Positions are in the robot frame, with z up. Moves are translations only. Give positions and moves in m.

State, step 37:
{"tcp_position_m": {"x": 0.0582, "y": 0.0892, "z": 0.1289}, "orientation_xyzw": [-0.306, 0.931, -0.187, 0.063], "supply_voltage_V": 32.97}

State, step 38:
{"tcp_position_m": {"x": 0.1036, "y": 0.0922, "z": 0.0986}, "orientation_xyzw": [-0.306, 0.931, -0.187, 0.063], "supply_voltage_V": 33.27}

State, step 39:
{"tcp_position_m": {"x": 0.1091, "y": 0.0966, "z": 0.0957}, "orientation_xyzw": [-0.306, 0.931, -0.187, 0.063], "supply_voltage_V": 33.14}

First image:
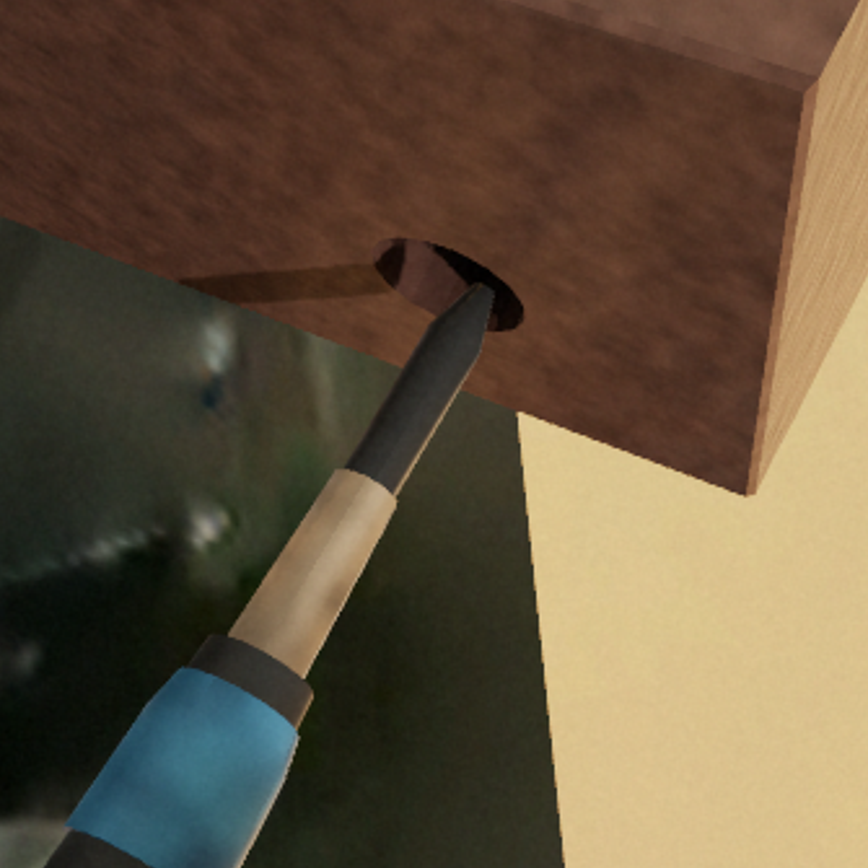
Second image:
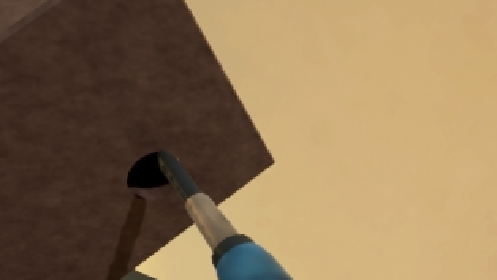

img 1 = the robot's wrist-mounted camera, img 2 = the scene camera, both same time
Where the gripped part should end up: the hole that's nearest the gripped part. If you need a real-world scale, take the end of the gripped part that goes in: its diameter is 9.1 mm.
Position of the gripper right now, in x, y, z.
{"x": 0.1091, "y": 0.0966, "z": 0.0957}
